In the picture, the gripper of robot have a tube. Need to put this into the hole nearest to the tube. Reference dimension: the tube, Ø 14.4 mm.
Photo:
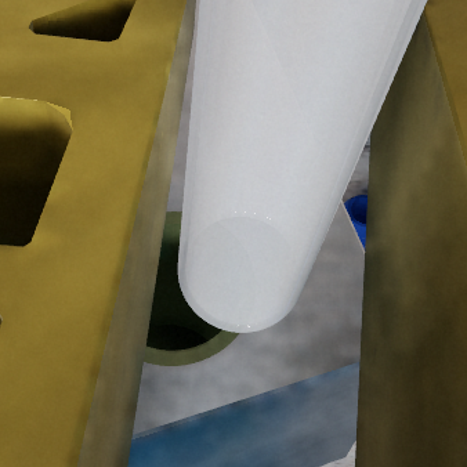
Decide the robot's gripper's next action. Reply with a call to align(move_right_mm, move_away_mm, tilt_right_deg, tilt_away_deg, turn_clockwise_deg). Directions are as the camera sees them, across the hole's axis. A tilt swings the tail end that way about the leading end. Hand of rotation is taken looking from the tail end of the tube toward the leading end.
align(-7.9, 4.2, -1, 6, 0)
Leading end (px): (241, 269)
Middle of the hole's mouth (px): (173, 284)
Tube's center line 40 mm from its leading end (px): (288, 79)
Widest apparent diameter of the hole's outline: 136 px
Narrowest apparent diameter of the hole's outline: 126 px
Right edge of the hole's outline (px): (241, 291)
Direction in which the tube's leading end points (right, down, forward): [-0.12, 0.57, 0.81]
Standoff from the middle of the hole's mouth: 14.3 mm
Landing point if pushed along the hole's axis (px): (231, 321)
